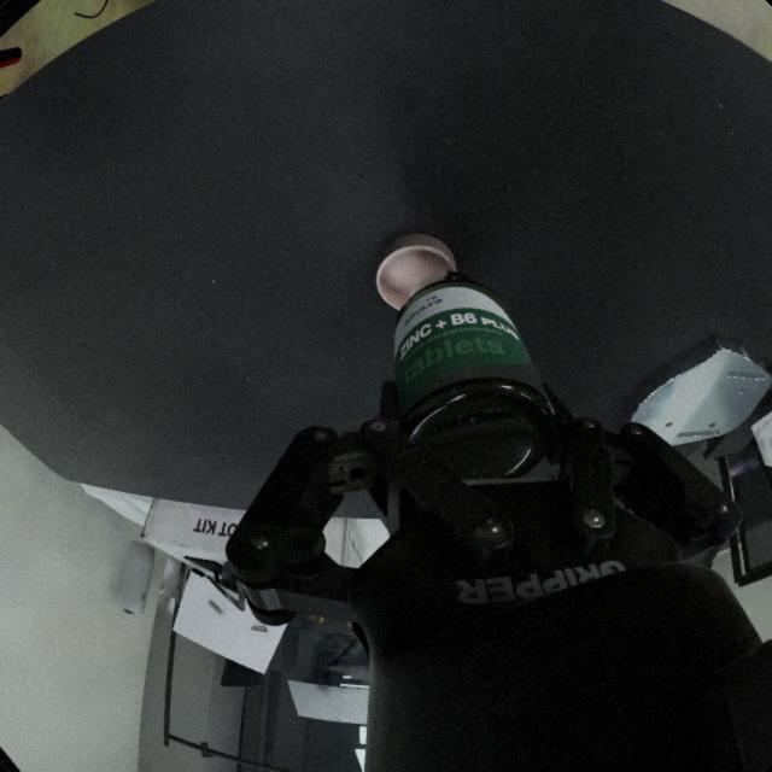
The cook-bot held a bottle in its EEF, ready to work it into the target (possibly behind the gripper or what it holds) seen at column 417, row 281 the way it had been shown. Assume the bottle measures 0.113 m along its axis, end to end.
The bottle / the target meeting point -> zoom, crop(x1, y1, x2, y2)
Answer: crop(250, 230, 600, 580)
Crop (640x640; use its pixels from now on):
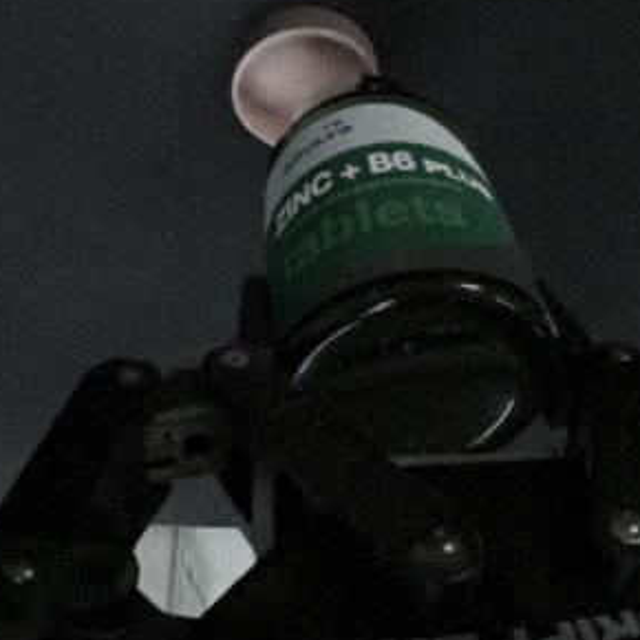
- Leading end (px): (360,139)
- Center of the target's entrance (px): (306,94)
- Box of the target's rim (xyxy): [238, 35, 374, 146]
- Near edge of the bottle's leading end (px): (354,74)
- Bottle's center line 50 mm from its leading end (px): (381,226)
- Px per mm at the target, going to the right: 2.8
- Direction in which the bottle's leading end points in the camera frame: [0.02, -0.65, 0.76]
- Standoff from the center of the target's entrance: 21.4 mm
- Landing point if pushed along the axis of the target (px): (355,103)
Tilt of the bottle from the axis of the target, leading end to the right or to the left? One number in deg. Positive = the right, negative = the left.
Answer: -2.4
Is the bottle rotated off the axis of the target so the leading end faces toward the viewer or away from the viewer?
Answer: Away
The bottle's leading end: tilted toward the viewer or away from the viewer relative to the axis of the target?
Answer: Away
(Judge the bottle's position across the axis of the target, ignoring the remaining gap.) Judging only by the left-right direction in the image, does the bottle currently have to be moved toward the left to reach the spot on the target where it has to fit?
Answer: Yes
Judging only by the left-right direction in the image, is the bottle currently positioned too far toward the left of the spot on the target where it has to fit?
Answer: No
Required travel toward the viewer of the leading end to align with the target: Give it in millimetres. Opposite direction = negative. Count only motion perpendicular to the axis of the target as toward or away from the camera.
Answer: 5.8
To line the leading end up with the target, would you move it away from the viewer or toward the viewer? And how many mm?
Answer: Toward, 5.8 mm
